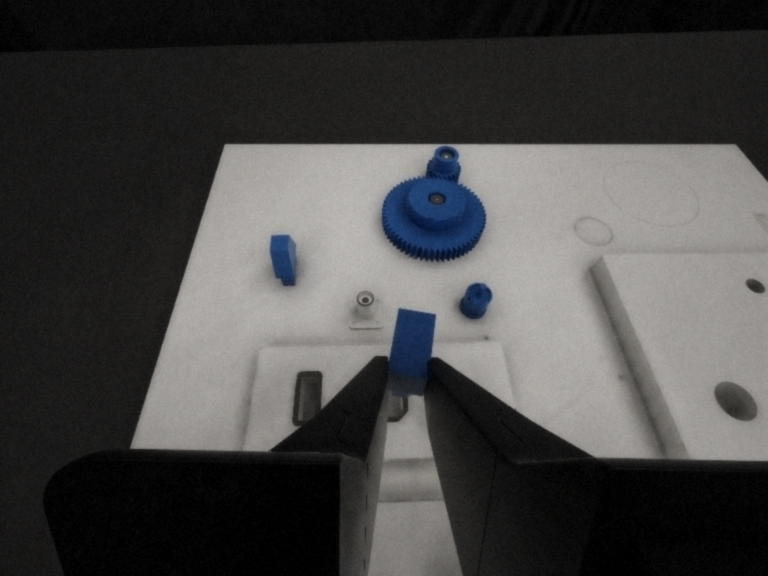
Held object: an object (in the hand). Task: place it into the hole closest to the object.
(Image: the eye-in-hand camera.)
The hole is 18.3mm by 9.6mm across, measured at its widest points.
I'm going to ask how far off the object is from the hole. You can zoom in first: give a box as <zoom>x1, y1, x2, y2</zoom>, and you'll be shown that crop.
<zoom>350, 320, 470, 440</zoom>
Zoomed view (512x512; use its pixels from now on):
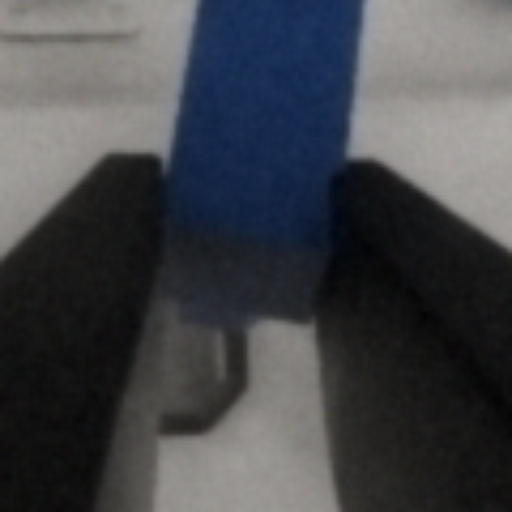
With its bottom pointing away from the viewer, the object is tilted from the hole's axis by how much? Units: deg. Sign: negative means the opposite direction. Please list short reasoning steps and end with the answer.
Bottom at x=242, y=227
20 mm back along its center line: x=260, y=134
If it were straight, that would be at x=263, y=140
The difference has a component of 5.3 px away from the viewer
At about 12.76 px/mm, that's 5.3 / 12.76 = 0.4 mm
Its tail end leans asin(0.4 / 20) = 1° that way, so its bottom points toward the viewer
=> -1
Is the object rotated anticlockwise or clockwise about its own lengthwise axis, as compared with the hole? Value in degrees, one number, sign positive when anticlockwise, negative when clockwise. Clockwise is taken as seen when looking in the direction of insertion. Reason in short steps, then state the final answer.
Across its bottom, its midline runs from x=196, y=218 to x=288, y=235
Matched to the hole, that would run from x=195, y=229 to x=288, y=225
So it's rolled about 14° clockwise
=> -14
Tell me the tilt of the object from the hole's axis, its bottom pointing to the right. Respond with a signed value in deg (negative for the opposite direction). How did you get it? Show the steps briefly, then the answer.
Bottom at x=242, y=227
20 mm back along its center line: x=260, y=134
If it were straight, that would be at x=263, y=140
The difference has a component of 4.1 px to the left
At about 13.67 px/mm, that's 4.1 / 13.67 = 0.3 mm
Its tail end leans asin(0.3 / 20) = 1° that way, so its bottom points to the right
=> 1
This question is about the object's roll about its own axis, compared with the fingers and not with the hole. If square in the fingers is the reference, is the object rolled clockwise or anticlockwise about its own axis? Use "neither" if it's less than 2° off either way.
Clockwise
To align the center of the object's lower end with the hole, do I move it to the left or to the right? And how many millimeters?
Left, 4.4 mm
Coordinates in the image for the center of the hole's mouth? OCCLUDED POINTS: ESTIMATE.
x=176, y=319
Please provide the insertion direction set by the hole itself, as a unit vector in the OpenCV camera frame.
[-0.02, 0.52, 0.85]
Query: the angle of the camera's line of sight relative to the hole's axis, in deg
15°
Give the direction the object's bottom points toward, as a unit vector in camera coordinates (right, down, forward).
[-0.01, 0.54, 0.84]
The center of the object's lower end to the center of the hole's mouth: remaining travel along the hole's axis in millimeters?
33.8 mm
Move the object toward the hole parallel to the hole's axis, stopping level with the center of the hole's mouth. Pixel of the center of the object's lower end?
x=216, y=331
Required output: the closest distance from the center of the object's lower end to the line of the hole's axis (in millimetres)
4.4 mm
